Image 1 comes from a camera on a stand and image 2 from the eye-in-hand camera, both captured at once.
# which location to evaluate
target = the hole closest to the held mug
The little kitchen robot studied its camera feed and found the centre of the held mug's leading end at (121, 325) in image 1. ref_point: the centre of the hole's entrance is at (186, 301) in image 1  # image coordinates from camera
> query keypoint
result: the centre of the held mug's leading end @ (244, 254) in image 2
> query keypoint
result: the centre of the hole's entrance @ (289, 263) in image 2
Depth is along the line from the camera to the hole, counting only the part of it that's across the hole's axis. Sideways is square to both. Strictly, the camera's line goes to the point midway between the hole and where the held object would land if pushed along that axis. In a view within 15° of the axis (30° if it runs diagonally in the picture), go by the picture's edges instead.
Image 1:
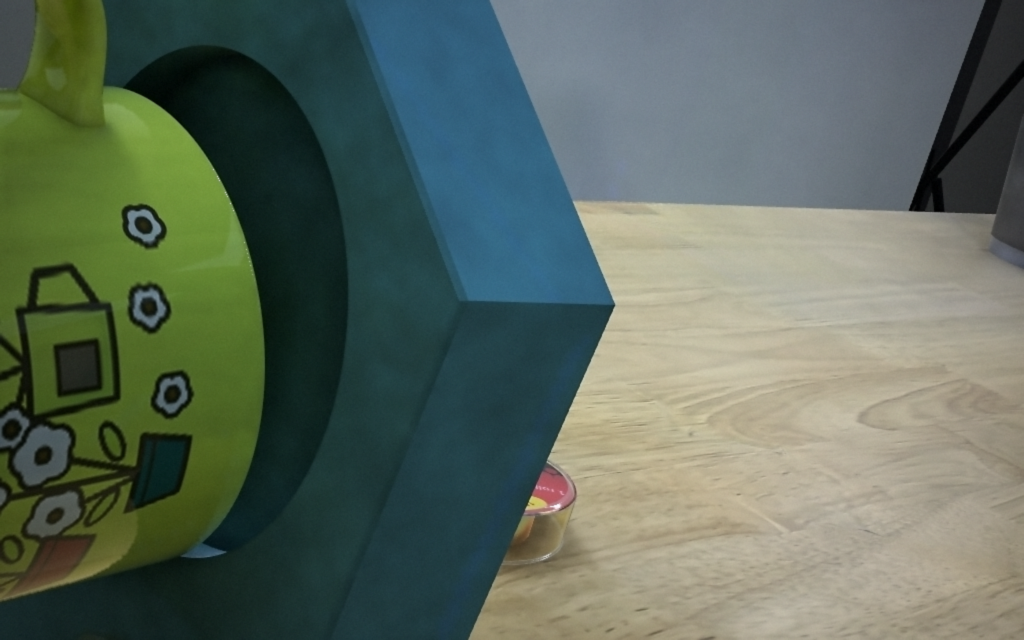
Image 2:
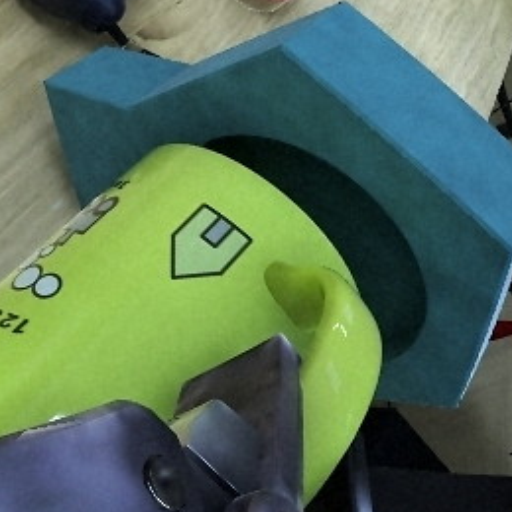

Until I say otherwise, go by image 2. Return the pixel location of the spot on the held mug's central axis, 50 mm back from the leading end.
(132, 375)

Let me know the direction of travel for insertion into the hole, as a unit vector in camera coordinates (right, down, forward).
[0.59, -0.52, 0.63]

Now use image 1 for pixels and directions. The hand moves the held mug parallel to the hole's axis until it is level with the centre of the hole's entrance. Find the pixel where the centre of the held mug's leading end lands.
(148, 325)

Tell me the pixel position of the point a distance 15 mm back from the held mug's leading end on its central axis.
(47, 335)

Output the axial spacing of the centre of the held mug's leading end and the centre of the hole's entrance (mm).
5.5 mm

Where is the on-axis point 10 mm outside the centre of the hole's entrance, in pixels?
(137, 300)

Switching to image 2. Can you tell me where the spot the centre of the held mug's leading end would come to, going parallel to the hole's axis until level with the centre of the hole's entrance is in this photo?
(255, 243)

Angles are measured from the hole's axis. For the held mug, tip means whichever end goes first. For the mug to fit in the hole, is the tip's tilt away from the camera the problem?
No

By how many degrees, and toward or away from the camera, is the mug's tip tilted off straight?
8 degrees, toward the camera.

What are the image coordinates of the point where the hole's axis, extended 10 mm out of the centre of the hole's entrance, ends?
(271, 285)

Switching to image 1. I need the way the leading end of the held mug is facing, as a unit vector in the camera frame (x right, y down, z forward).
[0.70, -0.12, 0.70]

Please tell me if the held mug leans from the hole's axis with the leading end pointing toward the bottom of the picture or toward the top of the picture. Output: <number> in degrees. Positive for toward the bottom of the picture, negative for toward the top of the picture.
-8

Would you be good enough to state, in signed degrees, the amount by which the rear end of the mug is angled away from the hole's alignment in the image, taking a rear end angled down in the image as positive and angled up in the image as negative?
+8°

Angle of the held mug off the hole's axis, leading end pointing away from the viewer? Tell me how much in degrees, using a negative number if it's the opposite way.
1
